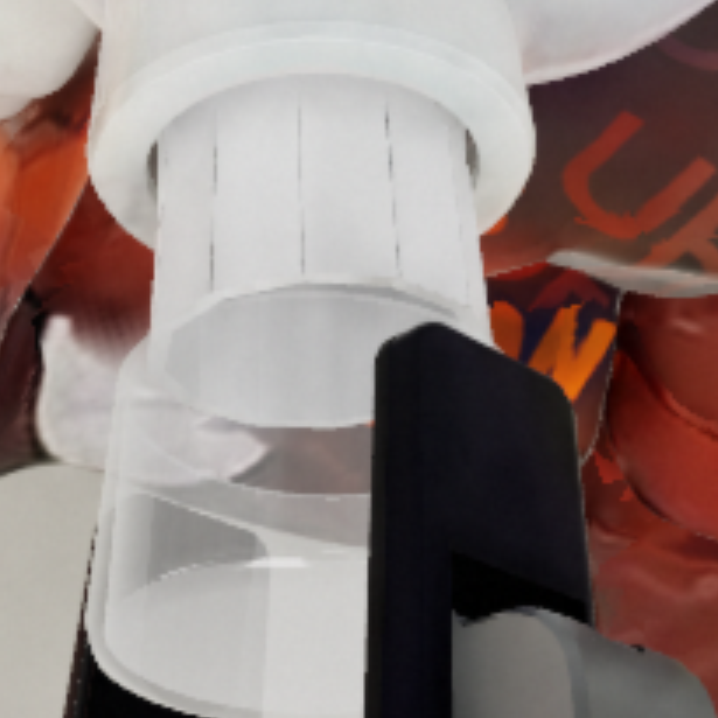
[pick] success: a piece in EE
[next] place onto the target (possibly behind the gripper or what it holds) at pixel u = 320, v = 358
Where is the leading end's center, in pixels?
(321, 404)
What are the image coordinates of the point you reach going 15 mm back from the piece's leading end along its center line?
(315, 540)
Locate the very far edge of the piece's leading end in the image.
(323, 496)
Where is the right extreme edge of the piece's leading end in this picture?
(524, 408)
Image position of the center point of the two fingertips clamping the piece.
(310, 428)
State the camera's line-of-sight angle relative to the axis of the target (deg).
65
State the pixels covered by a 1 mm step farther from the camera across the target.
3.9
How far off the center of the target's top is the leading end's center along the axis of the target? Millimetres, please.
5.2 mm
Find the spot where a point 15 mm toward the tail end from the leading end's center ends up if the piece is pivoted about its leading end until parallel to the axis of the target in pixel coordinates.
(325, 544)
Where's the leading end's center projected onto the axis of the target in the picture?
(321, 402)
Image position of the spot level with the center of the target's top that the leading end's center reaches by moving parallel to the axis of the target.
(319, 361)
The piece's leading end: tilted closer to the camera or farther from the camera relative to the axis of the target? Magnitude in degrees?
5° farther
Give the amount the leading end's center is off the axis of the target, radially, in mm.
0.5
